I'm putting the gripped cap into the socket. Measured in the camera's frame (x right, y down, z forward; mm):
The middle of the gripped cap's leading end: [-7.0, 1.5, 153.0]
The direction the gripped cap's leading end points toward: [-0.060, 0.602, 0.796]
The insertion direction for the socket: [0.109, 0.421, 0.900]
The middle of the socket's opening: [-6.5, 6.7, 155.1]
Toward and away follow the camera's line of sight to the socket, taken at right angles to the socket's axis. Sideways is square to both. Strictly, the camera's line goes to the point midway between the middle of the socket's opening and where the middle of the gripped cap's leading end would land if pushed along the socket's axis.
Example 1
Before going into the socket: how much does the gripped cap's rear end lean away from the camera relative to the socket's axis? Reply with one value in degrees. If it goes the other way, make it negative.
8
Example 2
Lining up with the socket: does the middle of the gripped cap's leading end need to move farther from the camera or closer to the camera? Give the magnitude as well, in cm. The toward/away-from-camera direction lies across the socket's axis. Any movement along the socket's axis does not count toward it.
closer, 0.36 cm
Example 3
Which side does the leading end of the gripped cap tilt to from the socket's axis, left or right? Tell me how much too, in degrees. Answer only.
left, 13 deg
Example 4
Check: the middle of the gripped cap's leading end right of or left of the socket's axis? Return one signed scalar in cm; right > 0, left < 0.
0.13
